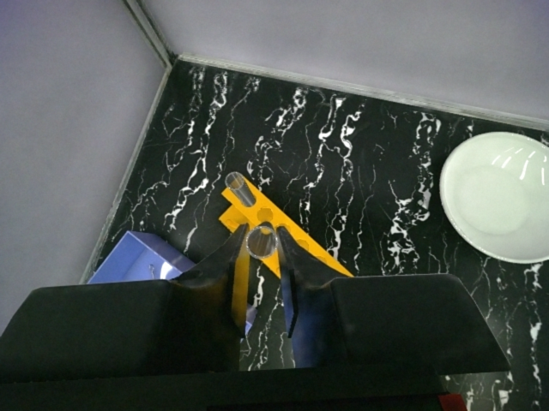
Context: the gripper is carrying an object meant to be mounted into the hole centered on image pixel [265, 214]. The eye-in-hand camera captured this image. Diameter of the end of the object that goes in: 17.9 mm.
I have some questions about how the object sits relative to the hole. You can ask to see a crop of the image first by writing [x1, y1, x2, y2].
[230, 180, 330, 280]
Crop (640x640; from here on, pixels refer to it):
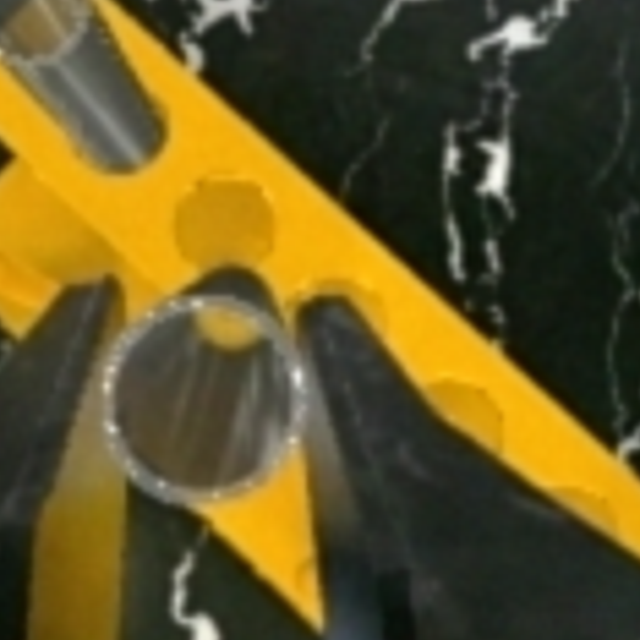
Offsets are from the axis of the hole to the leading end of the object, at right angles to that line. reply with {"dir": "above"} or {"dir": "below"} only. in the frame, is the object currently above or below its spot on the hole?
{"dir": "below"}
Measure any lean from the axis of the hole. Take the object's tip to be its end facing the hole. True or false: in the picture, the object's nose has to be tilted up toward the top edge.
False
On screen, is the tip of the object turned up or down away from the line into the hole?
up
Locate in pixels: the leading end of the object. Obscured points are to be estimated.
(233, 306)
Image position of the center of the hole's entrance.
(225, 223)
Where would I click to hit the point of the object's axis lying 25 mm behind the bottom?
(231, 312)
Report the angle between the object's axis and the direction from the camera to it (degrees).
3
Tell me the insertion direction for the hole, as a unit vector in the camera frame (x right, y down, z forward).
[0.04, 0.19, 0.98]
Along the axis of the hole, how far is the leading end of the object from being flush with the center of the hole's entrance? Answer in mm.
Unclear when looking along the axis: probably 0 to 24 mm. A look from the side would settle it.
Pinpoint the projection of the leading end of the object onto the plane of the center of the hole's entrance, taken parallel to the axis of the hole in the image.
(233, 307)
